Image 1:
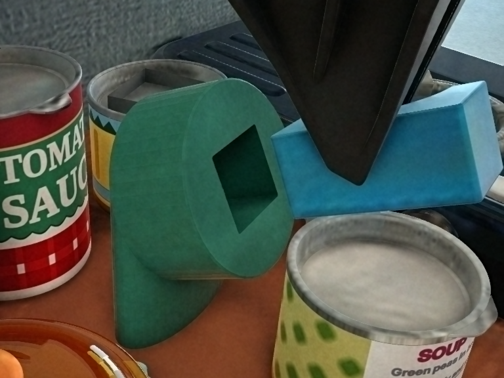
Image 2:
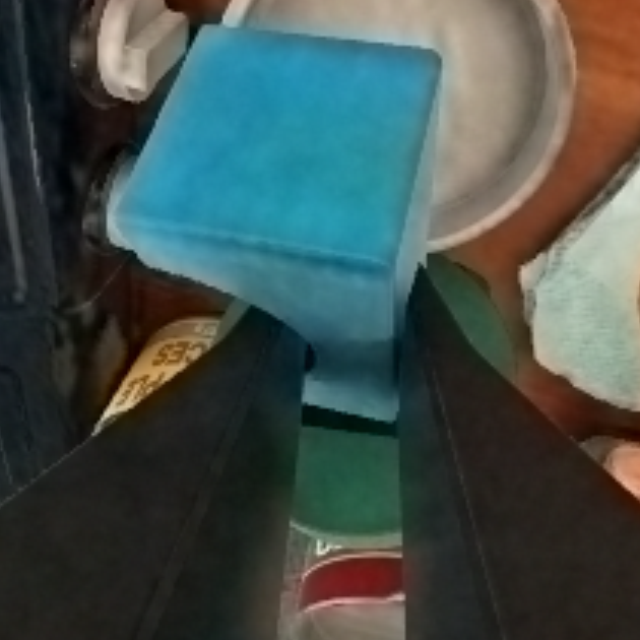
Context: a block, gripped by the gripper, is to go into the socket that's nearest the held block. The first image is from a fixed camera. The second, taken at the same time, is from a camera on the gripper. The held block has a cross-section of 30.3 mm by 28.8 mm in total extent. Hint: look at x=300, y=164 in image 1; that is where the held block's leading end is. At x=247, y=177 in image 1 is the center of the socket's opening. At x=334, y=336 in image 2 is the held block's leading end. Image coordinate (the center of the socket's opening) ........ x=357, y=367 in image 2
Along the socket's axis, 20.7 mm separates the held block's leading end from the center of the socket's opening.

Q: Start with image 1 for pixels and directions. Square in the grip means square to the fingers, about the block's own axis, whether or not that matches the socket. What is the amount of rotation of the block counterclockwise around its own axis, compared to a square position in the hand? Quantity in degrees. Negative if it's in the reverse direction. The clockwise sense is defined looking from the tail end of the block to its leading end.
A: -11

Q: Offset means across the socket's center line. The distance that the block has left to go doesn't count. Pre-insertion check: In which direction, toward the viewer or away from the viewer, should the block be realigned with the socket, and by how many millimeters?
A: Toward the viewer, 2 mm

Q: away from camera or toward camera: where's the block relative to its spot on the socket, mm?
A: away from camera, 2 mm

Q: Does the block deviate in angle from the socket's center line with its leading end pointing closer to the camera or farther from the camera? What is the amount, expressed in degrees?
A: 1 degree farther

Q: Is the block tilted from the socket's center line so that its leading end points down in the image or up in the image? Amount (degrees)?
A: 1 degree down

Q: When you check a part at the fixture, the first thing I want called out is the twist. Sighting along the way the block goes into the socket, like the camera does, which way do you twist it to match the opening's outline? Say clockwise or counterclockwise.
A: counterclockwise

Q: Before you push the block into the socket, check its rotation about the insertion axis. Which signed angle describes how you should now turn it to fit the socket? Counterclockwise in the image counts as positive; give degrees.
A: +5°

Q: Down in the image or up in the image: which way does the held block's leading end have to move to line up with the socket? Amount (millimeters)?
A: 2 mm down

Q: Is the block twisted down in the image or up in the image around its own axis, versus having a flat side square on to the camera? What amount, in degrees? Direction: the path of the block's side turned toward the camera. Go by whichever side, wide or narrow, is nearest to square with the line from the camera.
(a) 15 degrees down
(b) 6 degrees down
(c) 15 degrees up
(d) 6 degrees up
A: a
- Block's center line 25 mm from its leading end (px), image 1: x=367, y=155
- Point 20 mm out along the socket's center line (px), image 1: x=295, y=172
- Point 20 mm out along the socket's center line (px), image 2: x=351, y=333
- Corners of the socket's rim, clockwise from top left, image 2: x=303, y=302, x=432, y=315, x=420, y=441, x=279, y=422
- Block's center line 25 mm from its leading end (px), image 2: x=320, y=280
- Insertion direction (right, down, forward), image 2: [0.10, 0.47, 0.88]
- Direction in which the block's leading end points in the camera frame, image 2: [0.09, 0.45, 0.89]
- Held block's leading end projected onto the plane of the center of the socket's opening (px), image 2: x=343, y=371
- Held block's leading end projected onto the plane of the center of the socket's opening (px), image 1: x=250, y=170
